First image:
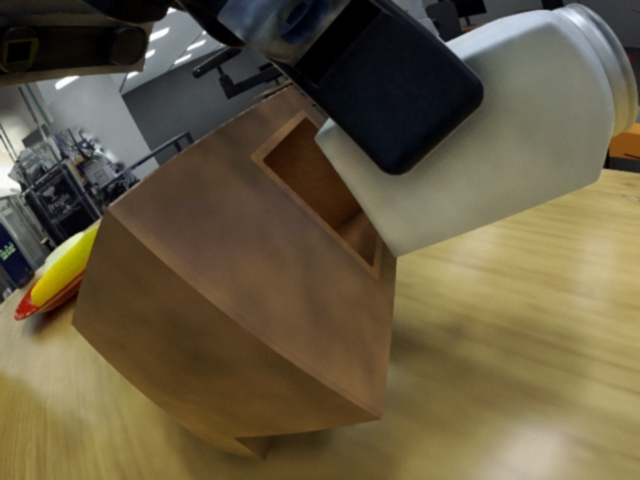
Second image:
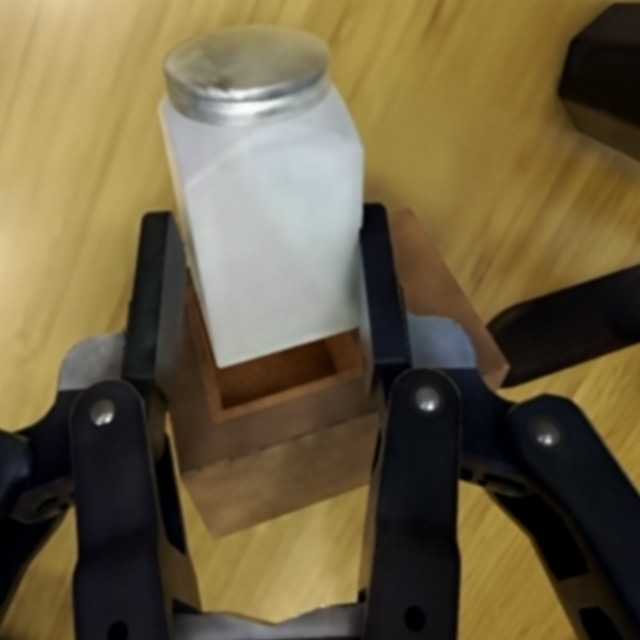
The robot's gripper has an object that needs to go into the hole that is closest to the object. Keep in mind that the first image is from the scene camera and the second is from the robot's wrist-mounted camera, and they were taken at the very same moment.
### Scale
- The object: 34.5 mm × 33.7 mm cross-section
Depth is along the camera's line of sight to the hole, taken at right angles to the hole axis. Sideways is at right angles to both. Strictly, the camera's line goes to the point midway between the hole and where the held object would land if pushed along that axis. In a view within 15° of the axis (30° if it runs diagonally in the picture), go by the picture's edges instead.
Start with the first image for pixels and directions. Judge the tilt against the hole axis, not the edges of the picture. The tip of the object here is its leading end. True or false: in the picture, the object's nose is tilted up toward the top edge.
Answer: True

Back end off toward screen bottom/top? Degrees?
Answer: Toward screen bottom, 11°

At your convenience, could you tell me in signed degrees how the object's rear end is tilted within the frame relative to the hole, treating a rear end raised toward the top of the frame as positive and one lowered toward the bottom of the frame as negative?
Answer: -11°

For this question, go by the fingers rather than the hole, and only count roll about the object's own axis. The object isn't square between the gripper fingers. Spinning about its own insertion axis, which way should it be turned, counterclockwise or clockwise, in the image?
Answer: clockwise

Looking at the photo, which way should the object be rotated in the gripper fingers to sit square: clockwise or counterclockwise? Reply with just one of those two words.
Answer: clockwise

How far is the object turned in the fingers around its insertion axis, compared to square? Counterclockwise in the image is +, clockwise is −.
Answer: 17°

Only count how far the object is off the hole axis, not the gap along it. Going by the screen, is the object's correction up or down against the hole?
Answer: The correction is up on the screen.

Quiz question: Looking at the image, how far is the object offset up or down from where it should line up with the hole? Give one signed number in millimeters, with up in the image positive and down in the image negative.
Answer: -3 mm
